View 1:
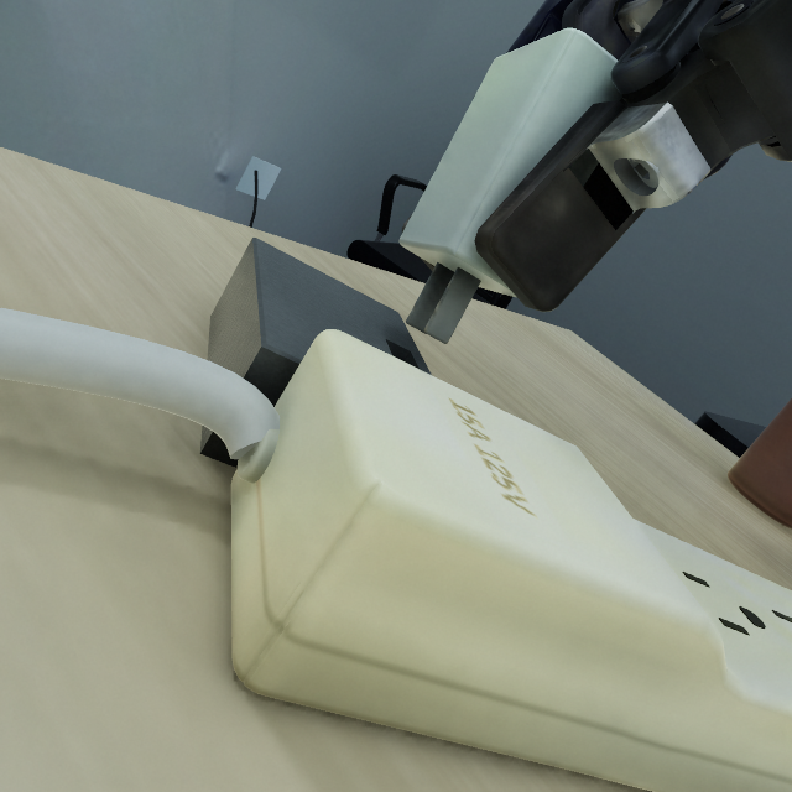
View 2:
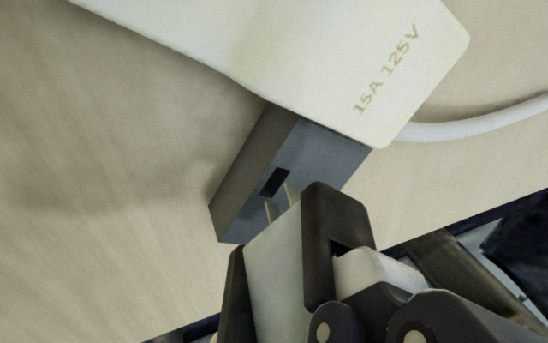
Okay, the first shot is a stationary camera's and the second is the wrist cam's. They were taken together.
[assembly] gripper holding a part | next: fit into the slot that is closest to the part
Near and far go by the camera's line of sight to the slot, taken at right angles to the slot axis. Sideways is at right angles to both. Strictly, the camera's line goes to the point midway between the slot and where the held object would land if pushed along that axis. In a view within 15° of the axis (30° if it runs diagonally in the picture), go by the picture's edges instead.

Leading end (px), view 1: [425, 333]
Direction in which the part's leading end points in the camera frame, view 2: [-0.20, -0.76, 0.61]
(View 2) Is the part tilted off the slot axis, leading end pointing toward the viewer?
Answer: Yes
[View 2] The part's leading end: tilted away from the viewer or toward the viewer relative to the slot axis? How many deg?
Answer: Toward, 7.5°
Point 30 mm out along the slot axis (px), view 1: [477, 245]
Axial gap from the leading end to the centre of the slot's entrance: 7.6 mm
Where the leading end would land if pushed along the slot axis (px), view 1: [407, 360]
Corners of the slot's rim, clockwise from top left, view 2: [276, 166], [290, 171], [272, 198], [258, 195]
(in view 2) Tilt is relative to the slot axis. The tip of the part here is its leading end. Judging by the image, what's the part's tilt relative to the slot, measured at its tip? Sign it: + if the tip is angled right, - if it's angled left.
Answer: 12.3°
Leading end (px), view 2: [280, 193]
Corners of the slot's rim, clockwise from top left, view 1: [384, 338], [410, 351], [424, 379], [397, 366]
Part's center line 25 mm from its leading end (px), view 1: [479, 234]
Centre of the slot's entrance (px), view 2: [274, 183]
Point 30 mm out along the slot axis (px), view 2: [305, 238]
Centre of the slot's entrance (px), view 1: [404, 358]
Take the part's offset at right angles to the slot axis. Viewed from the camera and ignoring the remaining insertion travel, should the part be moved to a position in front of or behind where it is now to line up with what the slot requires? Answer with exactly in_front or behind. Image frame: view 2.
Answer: behind
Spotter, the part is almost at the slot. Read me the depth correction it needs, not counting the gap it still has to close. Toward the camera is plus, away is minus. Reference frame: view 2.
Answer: -0.9 mm
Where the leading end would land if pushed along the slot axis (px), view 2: [273, 181]
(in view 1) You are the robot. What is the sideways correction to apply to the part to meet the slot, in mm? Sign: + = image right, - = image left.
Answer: -0.9 mm
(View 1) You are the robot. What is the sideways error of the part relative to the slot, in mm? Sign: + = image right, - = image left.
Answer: +0.9 mm
